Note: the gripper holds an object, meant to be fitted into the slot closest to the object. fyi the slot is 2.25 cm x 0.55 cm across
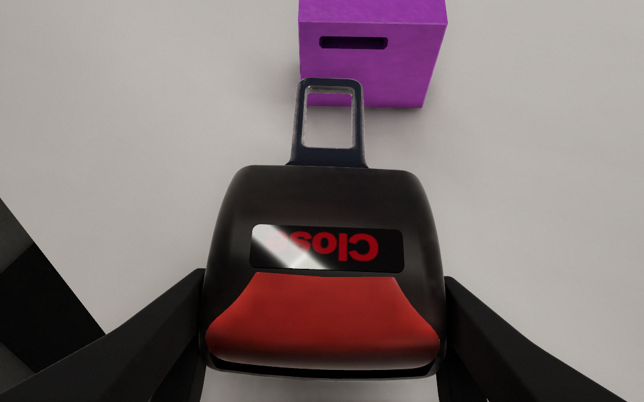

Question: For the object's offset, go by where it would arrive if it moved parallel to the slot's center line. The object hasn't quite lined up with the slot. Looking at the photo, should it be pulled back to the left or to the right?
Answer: It should be pulled back to the right.
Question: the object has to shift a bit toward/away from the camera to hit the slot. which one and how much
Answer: away, 5 mm
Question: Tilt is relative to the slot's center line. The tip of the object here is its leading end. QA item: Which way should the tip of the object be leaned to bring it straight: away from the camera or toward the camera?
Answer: The tip should be leaned 9° toward the camera.
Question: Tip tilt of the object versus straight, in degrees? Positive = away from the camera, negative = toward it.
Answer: +9°
